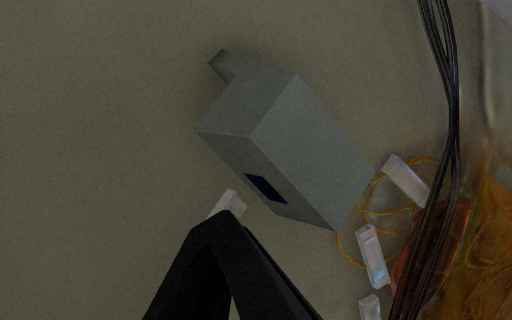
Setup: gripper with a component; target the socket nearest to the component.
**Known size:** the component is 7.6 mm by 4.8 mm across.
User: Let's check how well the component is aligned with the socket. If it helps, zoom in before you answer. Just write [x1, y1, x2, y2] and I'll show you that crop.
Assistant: [190, 110, 330, 250]
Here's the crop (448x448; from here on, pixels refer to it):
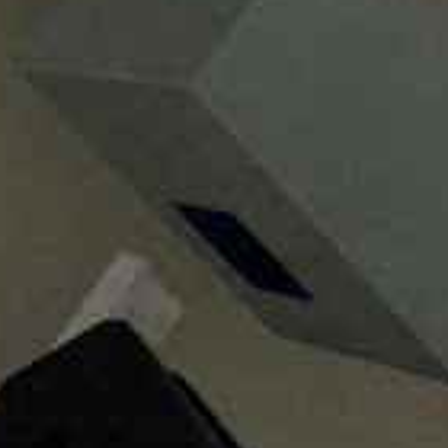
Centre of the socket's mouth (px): [243, 252]
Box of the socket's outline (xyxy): [174, 204, 313, 299]
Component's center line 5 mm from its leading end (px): [127, 318]
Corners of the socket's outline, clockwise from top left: [174, 204], [234, 217], [313, 299], [251, 284]
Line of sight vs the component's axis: 75 degrees
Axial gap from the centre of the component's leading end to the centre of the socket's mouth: 4.8 mm
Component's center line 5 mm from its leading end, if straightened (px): [126, 317]
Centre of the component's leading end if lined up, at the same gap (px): [214, 292]
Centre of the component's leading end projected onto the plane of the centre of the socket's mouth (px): [183, 239]

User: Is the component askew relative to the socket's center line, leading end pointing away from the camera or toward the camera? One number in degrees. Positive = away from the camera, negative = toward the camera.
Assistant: 1

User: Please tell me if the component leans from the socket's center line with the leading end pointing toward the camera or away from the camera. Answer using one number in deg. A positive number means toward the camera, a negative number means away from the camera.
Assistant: -1

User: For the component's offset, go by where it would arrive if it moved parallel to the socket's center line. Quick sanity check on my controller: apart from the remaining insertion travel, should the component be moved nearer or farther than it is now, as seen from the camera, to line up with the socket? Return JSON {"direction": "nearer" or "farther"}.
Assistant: {"direction": "nearer"}

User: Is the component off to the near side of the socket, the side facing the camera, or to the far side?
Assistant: far

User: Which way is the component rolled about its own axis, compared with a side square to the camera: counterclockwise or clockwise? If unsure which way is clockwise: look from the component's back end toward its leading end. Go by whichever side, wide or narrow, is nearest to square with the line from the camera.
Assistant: Clockwise

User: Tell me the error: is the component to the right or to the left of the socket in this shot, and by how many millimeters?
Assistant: To the left, 5.4 millimeters

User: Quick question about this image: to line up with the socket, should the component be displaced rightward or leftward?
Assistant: It should be displaced rightward.
